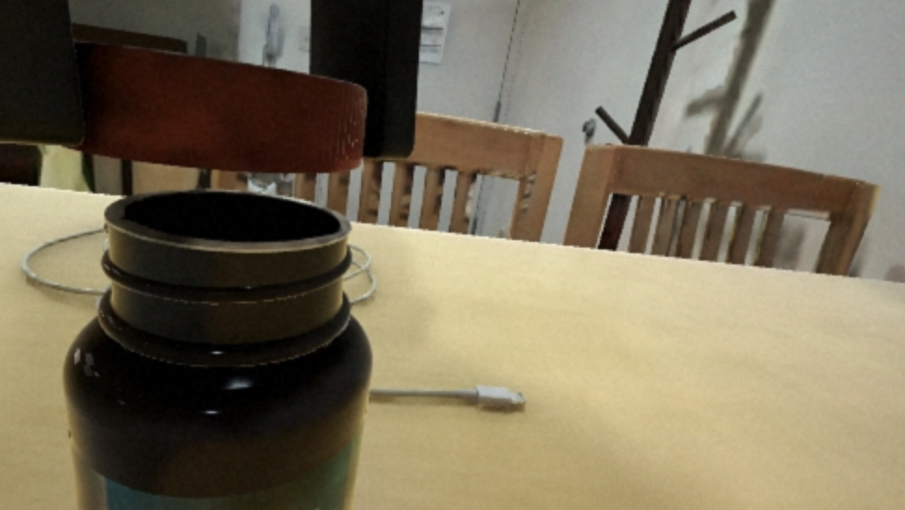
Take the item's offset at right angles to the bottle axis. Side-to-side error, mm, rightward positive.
-2.6 mm
